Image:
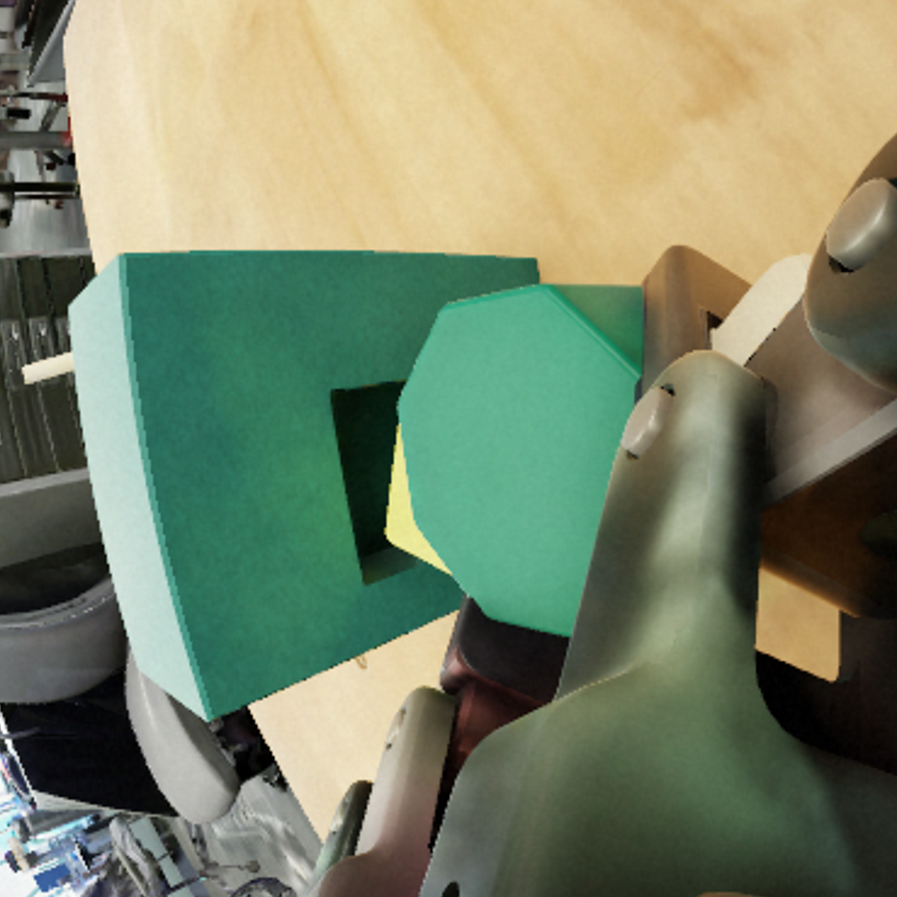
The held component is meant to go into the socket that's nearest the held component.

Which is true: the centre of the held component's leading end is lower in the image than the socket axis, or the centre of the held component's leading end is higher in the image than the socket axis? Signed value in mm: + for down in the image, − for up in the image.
-5

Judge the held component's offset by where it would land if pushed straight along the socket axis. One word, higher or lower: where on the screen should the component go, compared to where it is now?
lower

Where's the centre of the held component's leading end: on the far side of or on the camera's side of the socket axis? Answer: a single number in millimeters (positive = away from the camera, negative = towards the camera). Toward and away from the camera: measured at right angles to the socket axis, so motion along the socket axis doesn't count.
-20

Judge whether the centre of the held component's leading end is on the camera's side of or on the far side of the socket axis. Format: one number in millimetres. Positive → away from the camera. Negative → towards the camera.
-20

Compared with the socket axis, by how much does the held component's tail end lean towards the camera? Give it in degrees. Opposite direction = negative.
2

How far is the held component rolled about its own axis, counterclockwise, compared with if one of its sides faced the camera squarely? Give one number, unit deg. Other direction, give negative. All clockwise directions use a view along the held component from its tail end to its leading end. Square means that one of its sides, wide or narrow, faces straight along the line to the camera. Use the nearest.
9
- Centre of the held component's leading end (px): (504, 439)
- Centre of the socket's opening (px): (420, 470)
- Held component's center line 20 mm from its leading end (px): (619, 439)
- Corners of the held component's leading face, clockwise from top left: (392, 391), (577, 365), (589, 475), (412, 535)
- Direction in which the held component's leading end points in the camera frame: [-0.78, 0.00, 0.63]
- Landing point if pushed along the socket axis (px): (338, 450)
